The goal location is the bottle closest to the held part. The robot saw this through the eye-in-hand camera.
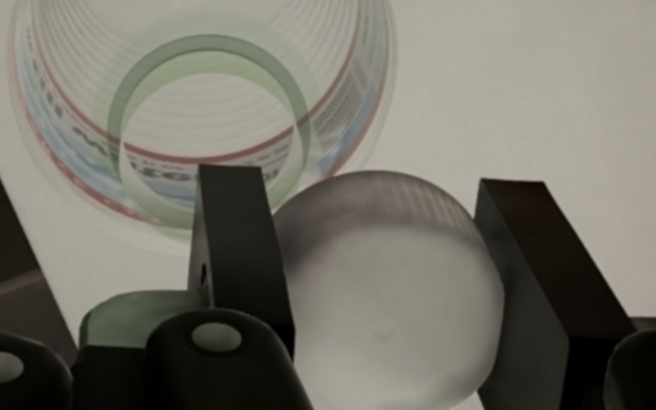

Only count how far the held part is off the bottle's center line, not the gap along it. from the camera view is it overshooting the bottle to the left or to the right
to the right
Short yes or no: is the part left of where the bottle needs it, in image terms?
No
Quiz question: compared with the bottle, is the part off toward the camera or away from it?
Away from it
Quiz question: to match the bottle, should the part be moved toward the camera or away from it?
Toward it
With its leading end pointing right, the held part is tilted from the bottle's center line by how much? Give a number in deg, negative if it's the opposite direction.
-1
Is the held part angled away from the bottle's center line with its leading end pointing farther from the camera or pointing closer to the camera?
Closer
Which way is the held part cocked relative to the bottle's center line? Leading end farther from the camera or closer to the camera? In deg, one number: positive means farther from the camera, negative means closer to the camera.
-5
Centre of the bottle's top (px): [208, 136]
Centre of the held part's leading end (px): [366, 281]
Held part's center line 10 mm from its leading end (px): [381, 326]
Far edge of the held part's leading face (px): [384, 383]
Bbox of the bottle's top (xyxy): [106, 36, 311, 231]
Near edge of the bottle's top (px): [187, 38]
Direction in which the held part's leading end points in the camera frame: [-0.01, -0.39, 0.92]
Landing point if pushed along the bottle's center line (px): [329, 163]
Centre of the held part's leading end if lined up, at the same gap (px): [217, 248]
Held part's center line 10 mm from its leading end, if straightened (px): [378, 319]
